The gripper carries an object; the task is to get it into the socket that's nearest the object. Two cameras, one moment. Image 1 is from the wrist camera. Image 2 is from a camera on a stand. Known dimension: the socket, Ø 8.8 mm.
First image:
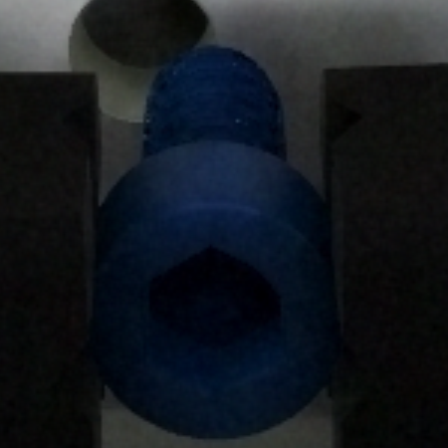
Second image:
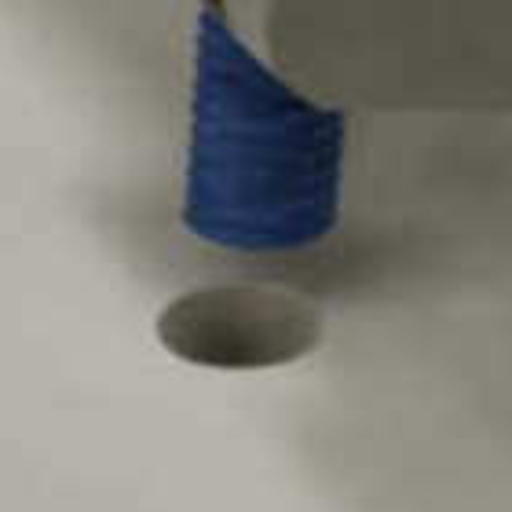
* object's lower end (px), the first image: [214, 110]
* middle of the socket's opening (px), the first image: [142, 50]
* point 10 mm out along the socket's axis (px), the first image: [140, 92]
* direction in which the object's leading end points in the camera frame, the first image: [0.06, -0.23, 0.97]
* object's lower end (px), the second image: [259, 217]
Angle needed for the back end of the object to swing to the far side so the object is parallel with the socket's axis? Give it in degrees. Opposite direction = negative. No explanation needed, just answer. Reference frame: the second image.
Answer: -1.3
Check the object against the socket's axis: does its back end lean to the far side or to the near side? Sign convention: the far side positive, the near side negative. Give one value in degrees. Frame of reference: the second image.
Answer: 1.3
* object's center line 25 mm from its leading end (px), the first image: [213, 298]
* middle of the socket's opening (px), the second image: [242, 322]
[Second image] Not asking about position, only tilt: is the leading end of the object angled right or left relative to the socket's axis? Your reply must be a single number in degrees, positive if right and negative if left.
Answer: -6.3
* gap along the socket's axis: 0.36 cm
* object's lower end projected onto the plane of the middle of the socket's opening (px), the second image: [261, 276]
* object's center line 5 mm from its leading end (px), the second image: [266, 132]
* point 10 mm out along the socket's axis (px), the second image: [235, 153]
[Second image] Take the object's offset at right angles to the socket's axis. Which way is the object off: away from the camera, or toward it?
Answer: away
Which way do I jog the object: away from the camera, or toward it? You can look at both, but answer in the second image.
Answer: toward
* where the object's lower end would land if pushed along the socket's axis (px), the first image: [213, 95]
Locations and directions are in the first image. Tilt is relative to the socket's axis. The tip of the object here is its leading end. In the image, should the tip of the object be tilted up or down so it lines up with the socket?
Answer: down
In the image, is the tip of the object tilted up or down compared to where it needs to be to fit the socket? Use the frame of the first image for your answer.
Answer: up
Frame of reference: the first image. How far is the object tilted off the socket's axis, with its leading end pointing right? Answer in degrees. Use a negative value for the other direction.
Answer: 1.0
